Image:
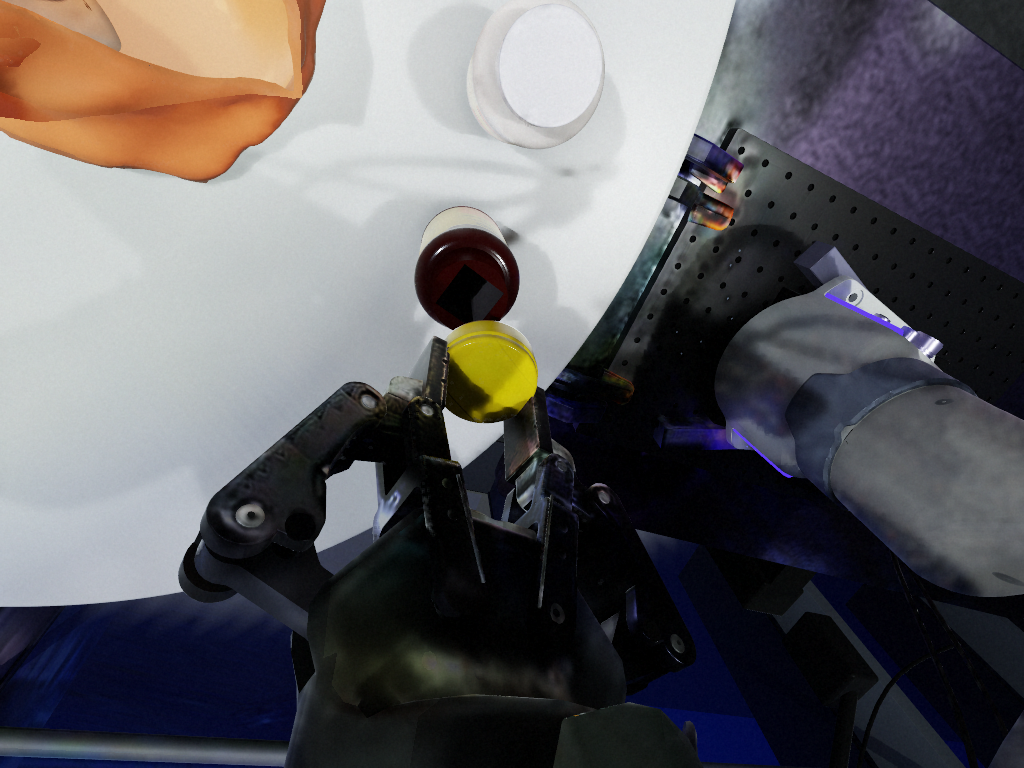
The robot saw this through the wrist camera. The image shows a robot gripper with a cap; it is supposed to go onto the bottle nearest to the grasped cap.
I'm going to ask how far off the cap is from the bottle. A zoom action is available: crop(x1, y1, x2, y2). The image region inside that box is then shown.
crop(360, 210, 590, 440)
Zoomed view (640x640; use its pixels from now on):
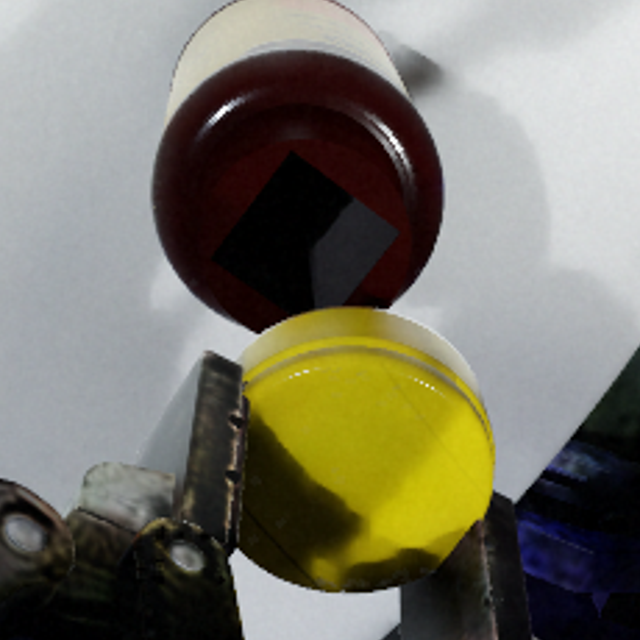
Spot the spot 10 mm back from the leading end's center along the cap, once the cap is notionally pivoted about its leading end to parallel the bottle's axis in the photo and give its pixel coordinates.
(354,457)
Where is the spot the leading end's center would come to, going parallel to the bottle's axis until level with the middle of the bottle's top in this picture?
(339,369)
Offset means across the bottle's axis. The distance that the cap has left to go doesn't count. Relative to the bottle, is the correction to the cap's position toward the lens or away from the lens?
Toward the lens
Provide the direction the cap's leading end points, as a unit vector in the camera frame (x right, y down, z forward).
[-0.06, -0.56, 0.83]
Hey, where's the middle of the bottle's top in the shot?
(305,245)
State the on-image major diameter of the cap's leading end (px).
273
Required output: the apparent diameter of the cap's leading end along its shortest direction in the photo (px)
231
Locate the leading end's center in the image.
(349,428)
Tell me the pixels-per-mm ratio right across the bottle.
6.5
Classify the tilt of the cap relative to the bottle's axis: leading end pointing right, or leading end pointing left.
Right
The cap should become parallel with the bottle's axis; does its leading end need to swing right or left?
Left
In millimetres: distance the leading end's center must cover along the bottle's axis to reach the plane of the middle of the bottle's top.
23 mm
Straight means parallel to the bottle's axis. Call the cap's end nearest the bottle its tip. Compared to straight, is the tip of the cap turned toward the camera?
Yes
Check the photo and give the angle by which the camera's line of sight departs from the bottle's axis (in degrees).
17
